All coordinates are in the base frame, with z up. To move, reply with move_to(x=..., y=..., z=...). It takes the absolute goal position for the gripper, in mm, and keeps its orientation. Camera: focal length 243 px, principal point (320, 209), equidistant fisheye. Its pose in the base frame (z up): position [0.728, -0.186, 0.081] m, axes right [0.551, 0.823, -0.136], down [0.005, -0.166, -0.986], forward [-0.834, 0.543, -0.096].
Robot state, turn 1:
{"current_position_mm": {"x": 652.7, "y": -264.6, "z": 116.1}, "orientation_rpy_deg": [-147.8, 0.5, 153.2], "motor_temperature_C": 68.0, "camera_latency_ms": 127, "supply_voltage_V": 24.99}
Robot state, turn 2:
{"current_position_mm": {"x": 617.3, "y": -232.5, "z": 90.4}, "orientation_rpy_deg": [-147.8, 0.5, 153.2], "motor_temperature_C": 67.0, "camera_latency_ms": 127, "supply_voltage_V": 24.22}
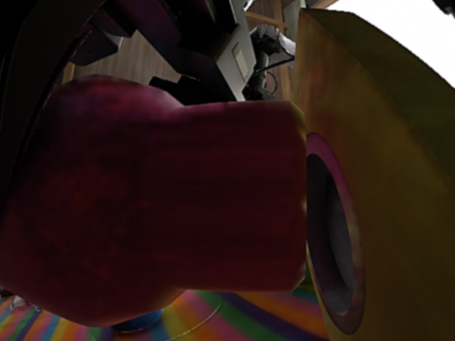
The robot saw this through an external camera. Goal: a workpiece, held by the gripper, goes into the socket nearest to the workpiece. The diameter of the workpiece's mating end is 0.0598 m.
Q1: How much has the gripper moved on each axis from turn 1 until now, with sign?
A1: {"x": -35.4, "y": 32.1, "z": -25.7}
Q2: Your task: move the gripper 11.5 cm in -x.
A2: move_to(x=502.3, y=-232.5, z=90.4)
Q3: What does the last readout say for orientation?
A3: [-147.8, 0.5, 153.2]
